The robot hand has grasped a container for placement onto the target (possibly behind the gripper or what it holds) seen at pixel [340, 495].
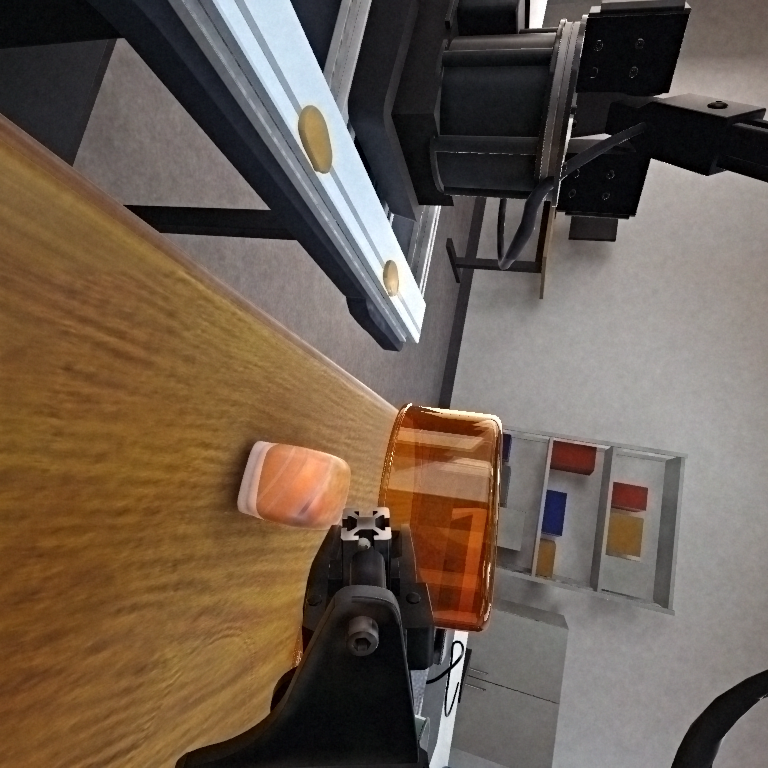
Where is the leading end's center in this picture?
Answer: [398, 507]
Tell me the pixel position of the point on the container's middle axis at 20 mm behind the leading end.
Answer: [447, 513]
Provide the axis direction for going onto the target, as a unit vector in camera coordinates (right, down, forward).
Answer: [-0.94, -0.14, 0.30]
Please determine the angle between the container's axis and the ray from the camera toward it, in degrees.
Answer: 81
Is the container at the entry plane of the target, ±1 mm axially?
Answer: no
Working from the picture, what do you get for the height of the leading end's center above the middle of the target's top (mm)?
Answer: 22.3
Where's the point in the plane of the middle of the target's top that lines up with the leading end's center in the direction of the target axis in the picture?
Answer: [347, 496]
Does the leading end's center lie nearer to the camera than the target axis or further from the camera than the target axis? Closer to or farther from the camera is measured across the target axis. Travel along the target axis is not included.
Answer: further
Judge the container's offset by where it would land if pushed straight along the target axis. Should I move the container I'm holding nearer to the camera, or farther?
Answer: I should move it nearer.
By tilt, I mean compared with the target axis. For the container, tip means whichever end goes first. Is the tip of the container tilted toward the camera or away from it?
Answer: toward
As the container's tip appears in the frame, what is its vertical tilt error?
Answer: Tip tilted down
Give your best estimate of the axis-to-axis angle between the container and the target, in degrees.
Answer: 7
